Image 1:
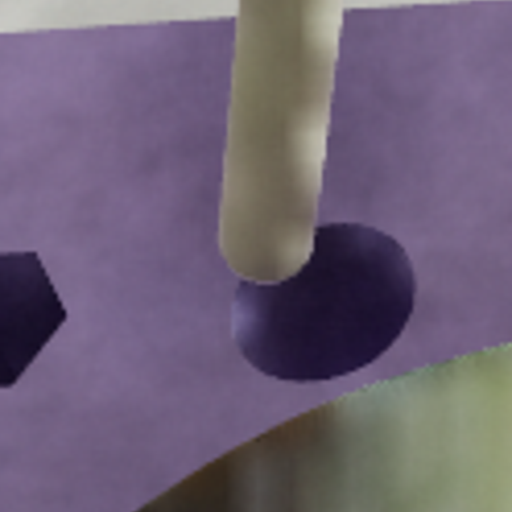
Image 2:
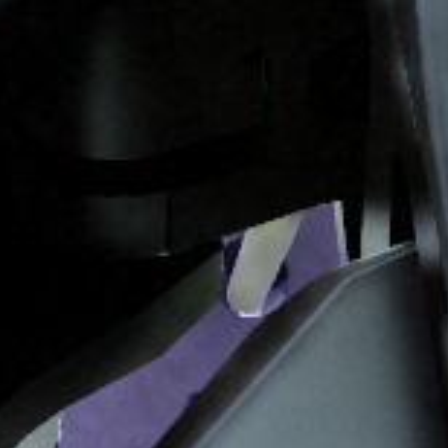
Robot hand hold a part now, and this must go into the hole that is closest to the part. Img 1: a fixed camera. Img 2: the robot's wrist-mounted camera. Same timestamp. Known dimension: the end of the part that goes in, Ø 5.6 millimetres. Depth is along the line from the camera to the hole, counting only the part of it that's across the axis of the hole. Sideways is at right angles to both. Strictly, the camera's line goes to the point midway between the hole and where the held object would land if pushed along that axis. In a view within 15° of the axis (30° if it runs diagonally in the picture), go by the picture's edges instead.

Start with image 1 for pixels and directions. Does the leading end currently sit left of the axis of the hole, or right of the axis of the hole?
left
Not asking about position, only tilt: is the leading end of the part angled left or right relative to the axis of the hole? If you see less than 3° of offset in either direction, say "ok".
left
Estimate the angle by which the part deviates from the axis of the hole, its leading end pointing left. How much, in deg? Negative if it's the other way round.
16
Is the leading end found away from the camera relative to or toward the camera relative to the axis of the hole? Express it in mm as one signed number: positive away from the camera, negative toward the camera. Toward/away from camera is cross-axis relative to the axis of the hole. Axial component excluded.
1.0
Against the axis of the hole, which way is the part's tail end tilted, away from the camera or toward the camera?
toward
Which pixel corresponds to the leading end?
(264, 251)
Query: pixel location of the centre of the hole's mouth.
(323, 302)
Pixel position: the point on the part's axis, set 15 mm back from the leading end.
(279, 109)
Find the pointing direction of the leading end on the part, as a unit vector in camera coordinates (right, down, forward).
[-0.06, 0.45, 0.89]
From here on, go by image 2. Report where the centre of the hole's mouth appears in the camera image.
(250, 277)
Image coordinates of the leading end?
(245, 296)
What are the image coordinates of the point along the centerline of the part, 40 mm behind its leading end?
(269, 234)
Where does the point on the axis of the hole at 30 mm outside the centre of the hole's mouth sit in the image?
(239, 309)
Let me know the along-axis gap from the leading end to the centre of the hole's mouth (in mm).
5.2 mm
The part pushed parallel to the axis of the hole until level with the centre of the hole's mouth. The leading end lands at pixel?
(246, 290)
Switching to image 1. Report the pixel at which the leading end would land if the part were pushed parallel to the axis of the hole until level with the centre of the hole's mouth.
(290, 303)
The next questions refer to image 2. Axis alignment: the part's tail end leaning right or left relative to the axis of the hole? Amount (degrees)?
right, 7°
